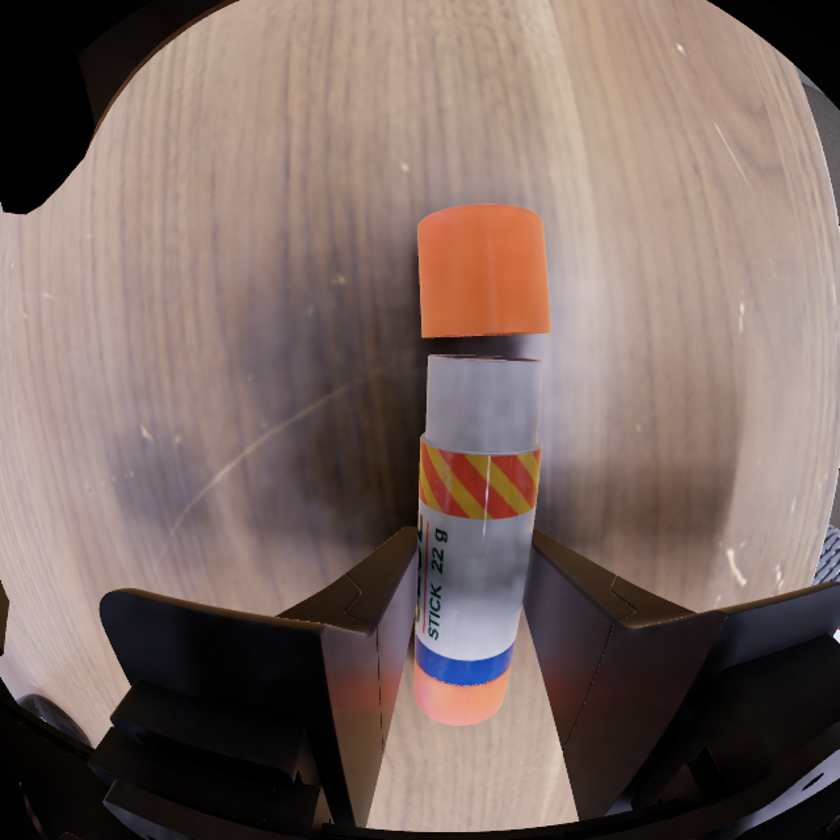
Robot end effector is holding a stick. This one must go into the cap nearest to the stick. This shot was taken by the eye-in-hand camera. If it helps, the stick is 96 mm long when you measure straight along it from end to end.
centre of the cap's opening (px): (486, 334)
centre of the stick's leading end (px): (485, 357)
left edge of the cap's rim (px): (426, 337)
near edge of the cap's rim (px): (486, 333)
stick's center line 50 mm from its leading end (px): (472, 566)
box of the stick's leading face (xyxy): [428, 354, 543, 361]
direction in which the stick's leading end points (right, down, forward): [0.03, -0.98, -0.19]
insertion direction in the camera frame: [-0.05, -0.98, -0.18]
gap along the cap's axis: 0.0048 m
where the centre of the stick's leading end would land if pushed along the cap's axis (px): (484, 334)
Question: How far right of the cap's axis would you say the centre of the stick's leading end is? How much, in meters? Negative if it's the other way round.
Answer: -0.0004
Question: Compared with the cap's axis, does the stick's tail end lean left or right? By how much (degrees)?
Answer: left, 4.6°
